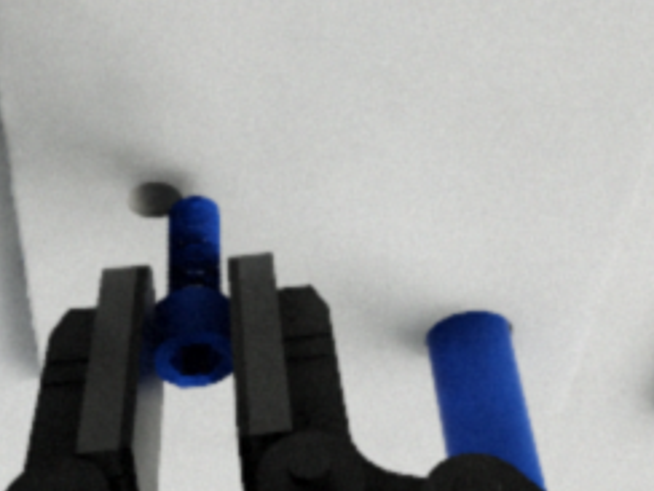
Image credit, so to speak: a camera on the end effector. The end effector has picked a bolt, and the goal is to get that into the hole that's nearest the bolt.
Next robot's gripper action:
Swing the bolt's back end 5° farther from the camera, pivoting on its leading end. Shift the bolt 6.4 mm left and 2.2 mm farther from the camera. Then guide it straight in.
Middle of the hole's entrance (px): (154, 201)
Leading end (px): (193, 212)
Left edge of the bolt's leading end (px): (167, 213)
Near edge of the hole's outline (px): (154, 183)
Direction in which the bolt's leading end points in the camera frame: [-0.10, -0.56, 0.82]
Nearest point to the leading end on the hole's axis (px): (153, 222)
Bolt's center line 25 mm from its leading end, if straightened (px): (194, 351)
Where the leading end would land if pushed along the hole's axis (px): (193, 191)
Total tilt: 5°
